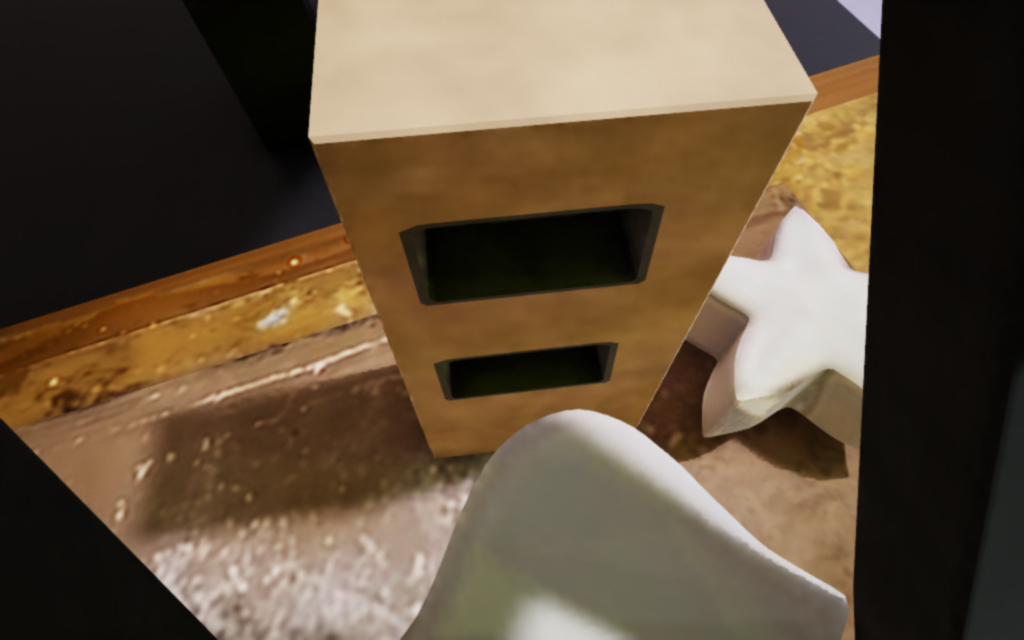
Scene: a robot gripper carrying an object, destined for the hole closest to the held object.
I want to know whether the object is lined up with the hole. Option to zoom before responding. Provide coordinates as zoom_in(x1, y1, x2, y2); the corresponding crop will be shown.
zoom_in(260, 10, 890, 640)
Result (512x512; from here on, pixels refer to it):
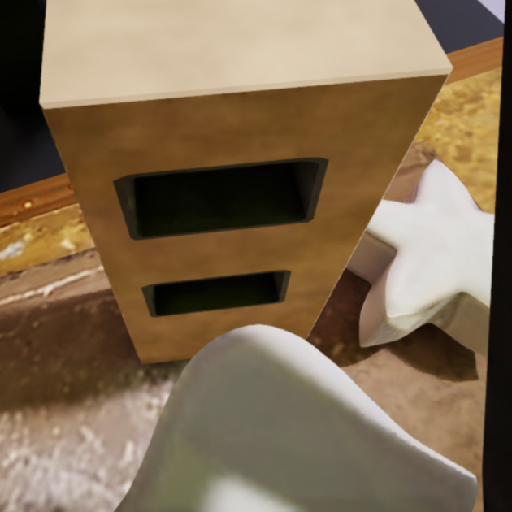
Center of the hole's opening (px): x=223, y=201
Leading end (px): x=249, y=340
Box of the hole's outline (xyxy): [122, 158, 325, 238]
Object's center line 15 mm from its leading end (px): x=267, y=451
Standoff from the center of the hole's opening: 26.1 mm
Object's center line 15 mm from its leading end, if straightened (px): x=268, y=451
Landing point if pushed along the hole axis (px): x=223, y=196

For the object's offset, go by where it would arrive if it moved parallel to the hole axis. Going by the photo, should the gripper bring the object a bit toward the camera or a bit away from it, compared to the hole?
A bit away from the camera, 1.6 mm.

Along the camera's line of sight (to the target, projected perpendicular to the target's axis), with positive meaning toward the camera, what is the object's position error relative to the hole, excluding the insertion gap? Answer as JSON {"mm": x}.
{"mm": 1.6}
